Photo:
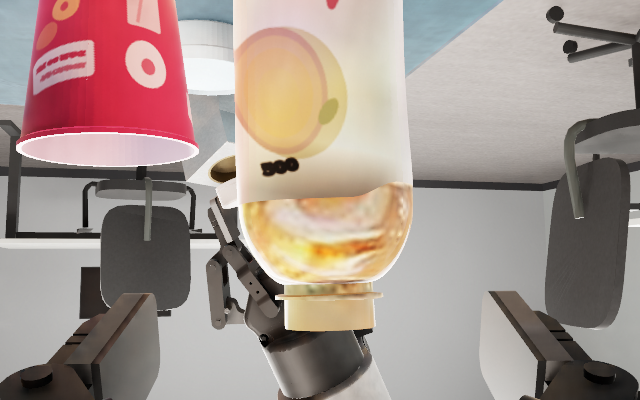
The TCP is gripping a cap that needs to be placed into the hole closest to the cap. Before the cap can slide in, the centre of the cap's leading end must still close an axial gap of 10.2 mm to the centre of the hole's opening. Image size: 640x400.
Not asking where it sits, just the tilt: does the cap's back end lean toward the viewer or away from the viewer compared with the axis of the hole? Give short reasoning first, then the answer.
If it were straight, the cap would be seen about 60° from end-on
It's seen about 80° from end-on
Its back end leans 80 - 60 = 20° away from the viewer, so its leading end points toward the viewer
So: away
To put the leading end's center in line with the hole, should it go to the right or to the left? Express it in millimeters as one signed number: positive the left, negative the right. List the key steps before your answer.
Leading end at (238, 181), hole at (234, 169)
Gap along the axis ≈ 10.2 mm
Pushed straight in, it lands at (235, 170)
Its miss has a component of 0.4 px to the right
Scale that way ≈ 1.23 px/mm
Offset = 0.4 / 1.23 = 0.3 mm
So: 0.3
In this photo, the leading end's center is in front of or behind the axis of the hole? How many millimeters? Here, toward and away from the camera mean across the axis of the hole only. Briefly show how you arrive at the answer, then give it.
Leading end at (238, 181), hole at (234, 169)
Gap along the axis ≈ 10.2 mm
Pushed straight in, it lands at (235, 170)
Its miss has a component of 1.4 px away from the viewer
Scale that way ≈ 0.63 px/mm
Offset = 1.4 / 0.63 = 2.2 mm
So: behind, 2.2 mm
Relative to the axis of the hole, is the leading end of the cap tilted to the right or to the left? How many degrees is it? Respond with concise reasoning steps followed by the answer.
Leading end at (238, 181)
10 mm back along its center line: (242, 192)
If it were straight, that would be at (240, 191)
The difference has a component of 1.3 px to the right
At about 1.24 px/mm, that's 1.3 / 1.24 = 1.0 mm
Its back end leans asin(1.0 / 10) = 6° that way, so its leading end points to the left
So: left, 6°
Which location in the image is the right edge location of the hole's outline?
(258, 163)
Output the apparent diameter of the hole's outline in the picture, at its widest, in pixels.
49 px
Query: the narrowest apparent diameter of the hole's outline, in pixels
25 px
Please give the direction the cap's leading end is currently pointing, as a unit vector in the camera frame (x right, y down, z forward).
[-0.36, -0.93, 0.10]
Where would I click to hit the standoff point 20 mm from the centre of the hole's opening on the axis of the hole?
(240, 190)
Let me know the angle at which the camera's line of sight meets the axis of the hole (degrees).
59°
